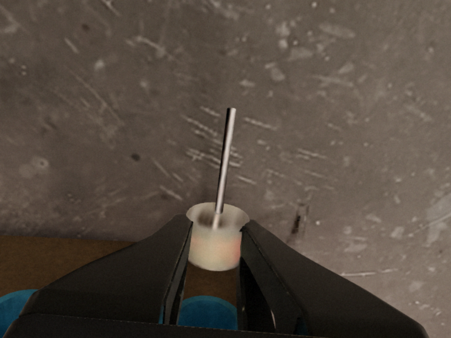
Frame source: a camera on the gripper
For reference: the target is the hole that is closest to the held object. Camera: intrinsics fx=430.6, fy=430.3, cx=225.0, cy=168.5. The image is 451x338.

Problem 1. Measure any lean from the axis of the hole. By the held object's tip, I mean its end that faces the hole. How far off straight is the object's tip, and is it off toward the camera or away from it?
7°, toward the camera
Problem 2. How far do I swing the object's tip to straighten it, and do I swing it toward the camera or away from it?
7°, away from the camera
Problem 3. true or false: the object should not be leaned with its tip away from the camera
false
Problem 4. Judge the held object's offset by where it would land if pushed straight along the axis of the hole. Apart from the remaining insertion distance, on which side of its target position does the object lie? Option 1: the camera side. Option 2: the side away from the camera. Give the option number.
2
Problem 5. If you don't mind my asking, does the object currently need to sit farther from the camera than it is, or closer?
closer
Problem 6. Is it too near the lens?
No
